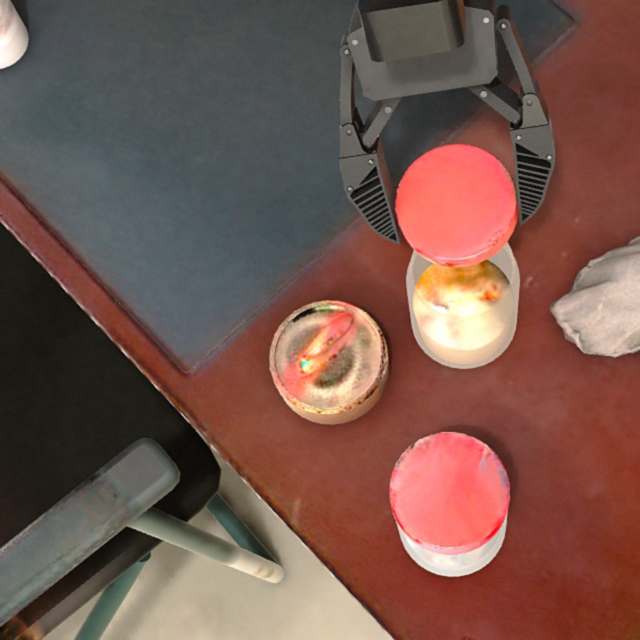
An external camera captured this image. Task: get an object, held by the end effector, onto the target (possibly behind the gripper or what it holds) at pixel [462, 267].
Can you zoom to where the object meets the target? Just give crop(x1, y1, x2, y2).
crop(280, 30, 610, 360)
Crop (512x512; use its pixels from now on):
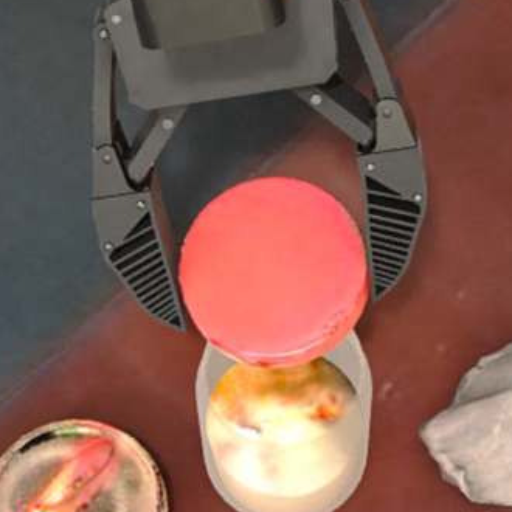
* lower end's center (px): [276, 277]
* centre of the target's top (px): [282, 368]
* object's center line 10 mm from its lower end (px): [273, 270]
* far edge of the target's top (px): [280, 292]
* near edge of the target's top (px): [285, 445]
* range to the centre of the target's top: 93.7 cm
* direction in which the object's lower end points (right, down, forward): [0.19, 0.19, 0.96]
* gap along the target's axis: 31.6 mm
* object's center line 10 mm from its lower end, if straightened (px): [276, 267]
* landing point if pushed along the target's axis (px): [277, 307]
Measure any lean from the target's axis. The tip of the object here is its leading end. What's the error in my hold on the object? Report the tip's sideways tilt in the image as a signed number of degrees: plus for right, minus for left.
5°
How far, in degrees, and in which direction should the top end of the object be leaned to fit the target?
5° to the right
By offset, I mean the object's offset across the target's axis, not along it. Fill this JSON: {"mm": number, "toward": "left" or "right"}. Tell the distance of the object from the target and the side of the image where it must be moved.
{"mm": 1.4, "toward": "right"}
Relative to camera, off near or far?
Far
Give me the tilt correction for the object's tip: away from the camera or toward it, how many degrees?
Toward the camera, 7°
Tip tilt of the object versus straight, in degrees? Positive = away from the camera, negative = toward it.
+7°
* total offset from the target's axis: 25.8 mm
